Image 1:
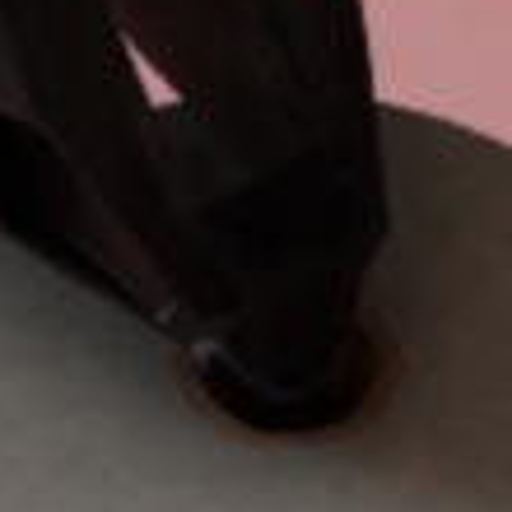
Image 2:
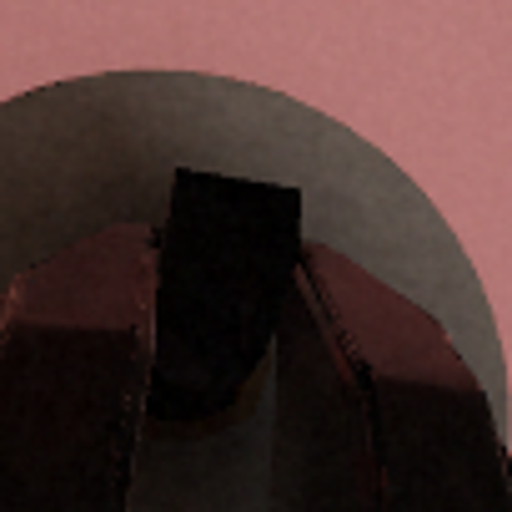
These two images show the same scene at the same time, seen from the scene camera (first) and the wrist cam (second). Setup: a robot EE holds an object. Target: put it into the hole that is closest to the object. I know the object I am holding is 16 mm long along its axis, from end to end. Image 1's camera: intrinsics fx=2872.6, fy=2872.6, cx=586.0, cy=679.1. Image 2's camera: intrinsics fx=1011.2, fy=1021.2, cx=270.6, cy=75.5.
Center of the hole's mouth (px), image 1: (288, 363)
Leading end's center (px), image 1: (267, 341)
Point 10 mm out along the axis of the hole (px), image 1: (288, 270)
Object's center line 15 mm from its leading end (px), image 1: (287, 221)
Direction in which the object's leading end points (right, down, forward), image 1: [-0.19, 0.46, 0.87]
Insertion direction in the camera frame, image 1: [-0.08, 0.60, 0.80]
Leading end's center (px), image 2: (201, 334)
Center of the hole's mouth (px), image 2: (178, 344)
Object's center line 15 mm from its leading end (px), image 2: (233, 220)
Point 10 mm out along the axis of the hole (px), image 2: (192, 294)
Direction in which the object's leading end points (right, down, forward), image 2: [-0.21, 0.74, 0.64]
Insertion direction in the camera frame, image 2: [-0.18, 0.60, 0.78]
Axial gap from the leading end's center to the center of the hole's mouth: 3.3 mm
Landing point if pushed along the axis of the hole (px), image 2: (196, 349)
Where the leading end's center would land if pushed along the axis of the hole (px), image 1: (268, 371)
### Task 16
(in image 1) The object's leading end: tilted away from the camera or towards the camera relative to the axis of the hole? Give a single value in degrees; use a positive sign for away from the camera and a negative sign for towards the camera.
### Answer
9
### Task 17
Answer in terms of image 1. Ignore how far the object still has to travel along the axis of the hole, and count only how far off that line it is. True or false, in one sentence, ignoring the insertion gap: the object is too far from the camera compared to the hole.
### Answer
False, it is not too far from the camera.
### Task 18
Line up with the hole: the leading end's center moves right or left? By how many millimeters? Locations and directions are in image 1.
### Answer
Right, 1.5 mm
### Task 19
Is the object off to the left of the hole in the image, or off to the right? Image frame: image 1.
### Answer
It's off to the left.
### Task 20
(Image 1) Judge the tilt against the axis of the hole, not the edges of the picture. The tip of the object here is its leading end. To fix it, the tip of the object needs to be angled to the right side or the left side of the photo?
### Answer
It needs to be angled to the right side.
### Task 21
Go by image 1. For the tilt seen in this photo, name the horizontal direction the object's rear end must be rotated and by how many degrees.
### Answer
Left, 6°
